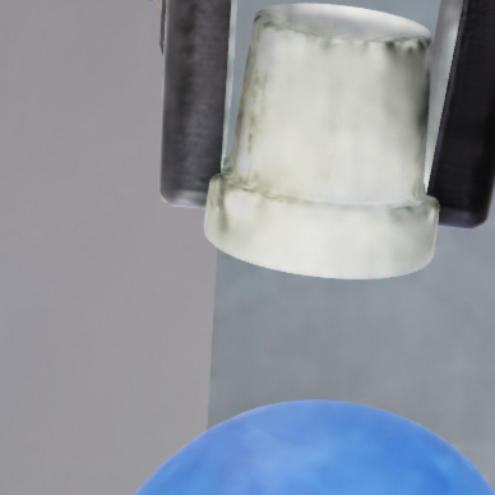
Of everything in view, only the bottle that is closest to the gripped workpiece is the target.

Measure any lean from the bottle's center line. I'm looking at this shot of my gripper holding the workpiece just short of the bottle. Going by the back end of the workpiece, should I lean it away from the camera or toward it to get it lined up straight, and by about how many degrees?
Away from the camera, 2°
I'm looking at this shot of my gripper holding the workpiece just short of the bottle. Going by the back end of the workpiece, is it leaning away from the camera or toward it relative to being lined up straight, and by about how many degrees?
Toward the camera, 2°
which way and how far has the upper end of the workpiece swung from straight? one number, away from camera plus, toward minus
-2°
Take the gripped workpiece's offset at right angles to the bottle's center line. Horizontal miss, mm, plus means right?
-0.8 mm
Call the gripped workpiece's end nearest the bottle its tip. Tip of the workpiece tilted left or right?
Left
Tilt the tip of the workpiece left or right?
Right
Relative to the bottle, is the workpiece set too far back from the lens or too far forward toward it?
Too far forward toward the lens, 7.1 mm.
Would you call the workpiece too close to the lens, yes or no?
Yes
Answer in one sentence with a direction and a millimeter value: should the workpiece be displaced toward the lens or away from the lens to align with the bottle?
It should be displaced 7.1 mm away from the lens.
